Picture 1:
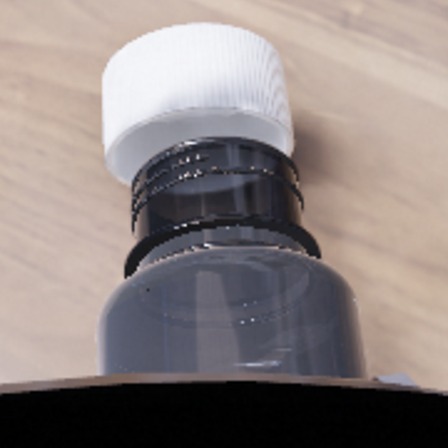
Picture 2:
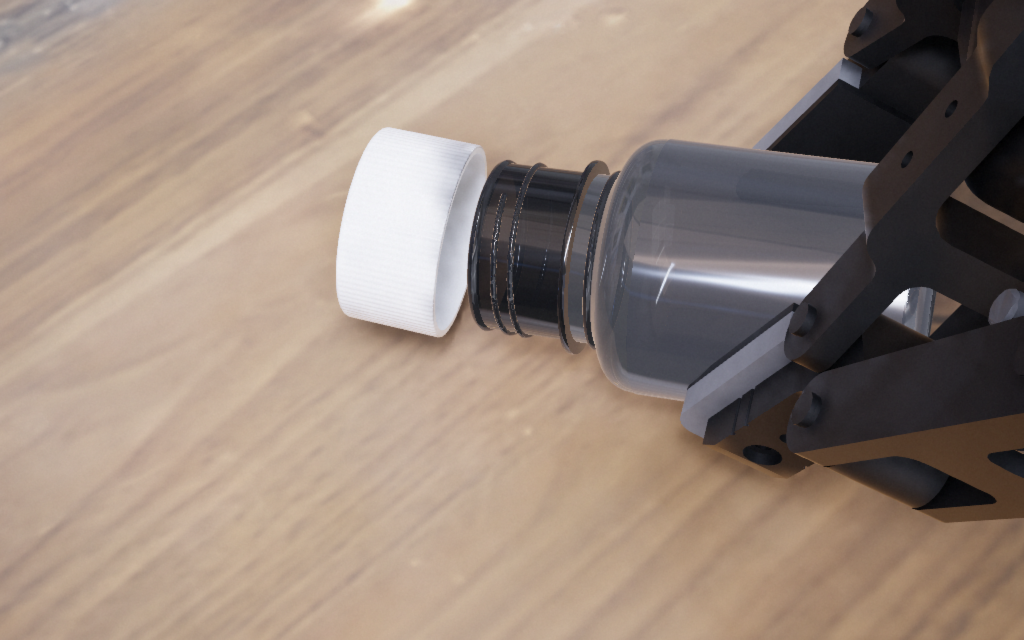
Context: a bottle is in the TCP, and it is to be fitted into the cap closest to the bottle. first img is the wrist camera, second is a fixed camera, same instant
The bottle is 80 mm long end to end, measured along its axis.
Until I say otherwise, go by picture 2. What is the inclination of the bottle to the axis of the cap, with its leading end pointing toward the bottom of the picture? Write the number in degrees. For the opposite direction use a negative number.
+4.2
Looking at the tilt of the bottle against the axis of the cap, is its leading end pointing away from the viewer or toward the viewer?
away
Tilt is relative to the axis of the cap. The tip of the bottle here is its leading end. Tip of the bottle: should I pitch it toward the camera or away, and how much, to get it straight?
Toward, 7.0°
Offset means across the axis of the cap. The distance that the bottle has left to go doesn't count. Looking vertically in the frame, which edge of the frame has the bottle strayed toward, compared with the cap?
The top edge
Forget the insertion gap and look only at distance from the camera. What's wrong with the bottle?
Too far from the camera.
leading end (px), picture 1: [215, 184]
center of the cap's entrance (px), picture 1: [199, 154]
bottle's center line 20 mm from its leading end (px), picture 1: [223, 276]
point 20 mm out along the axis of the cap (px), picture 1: [209, 251]
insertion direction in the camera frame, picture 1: [-0.15, -0.94, 0.30]
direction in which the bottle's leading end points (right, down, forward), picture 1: [-0.14, -0.89, 0.43]
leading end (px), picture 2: [493, 245]
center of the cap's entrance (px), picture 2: [460, 241]
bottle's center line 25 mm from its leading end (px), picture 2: [622, 262]
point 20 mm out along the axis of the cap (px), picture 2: [564, 263]
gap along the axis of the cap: 6 mm
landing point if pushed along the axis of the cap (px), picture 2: [464, 239]
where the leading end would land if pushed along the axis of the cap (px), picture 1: [212, 158]
